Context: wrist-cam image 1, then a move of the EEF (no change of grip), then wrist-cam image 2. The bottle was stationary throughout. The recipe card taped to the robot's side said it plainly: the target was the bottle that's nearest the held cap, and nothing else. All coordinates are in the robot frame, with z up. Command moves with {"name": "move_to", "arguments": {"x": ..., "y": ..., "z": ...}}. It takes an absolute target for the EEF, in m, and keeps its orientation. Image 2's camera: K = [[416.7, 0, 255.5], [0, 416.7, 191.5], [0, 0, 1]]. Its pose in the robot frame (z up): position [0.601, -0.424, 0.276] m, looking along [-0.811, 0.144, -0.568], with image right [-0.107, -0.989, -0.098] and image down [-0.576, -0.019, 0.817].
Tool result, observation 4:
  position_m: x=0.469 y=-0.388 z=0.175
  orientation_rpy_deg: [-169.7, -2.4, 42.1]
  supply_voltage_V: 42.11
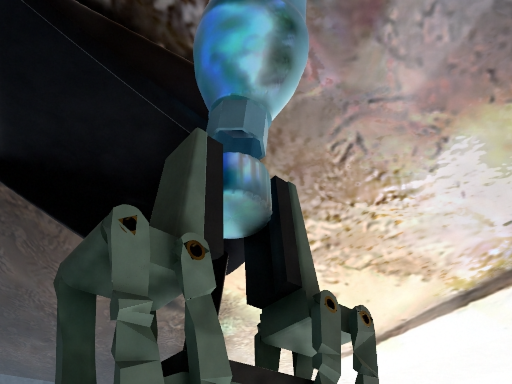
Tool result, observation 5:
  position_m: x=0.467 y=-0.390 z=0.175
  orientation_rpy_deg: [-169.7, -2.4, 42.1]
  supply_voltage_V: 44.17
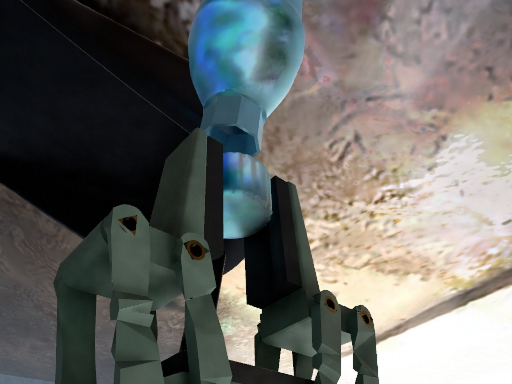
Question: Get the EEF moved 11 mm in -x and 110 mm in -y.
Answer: {"name": "move_to", "arguments": {"x": 0.456, "y": -0.500, "z": 0.175}}
